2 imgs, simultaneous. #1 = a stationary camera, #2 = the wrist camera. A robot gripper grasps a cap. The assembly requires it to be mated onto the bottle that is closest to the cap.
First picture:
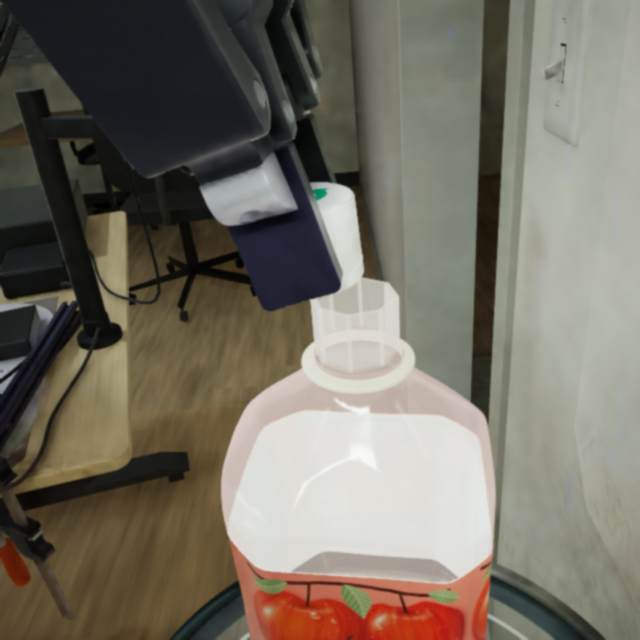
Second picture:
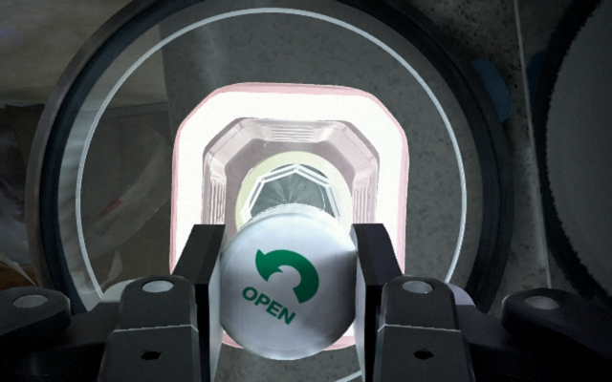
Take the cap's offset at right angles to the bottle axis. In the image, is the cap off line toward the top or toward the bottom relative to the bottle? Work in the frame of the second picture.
Toward the bottom

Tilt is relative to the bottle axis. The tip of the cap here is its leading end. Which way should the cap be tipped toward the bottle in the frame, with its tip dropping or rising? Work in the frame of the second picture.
dropping
